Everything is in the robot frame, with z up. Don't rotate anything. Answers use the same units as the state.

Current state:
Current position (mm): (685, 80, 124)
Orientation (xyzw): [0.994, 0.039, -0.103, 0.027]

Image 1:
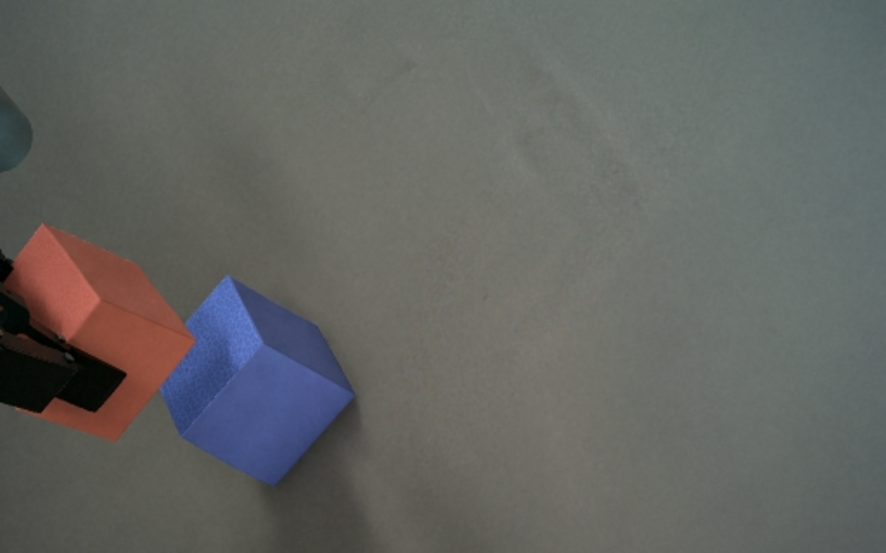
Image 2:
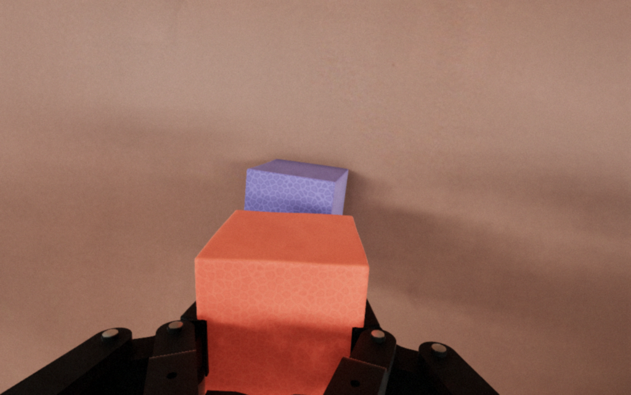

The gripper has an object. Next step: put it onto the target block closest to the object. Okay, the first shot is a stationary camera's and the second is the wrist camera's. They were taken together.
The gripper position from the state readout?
(685, 80, 124)
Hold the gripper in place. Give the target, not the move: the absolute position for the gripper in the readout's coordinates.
(685, 80, 124)
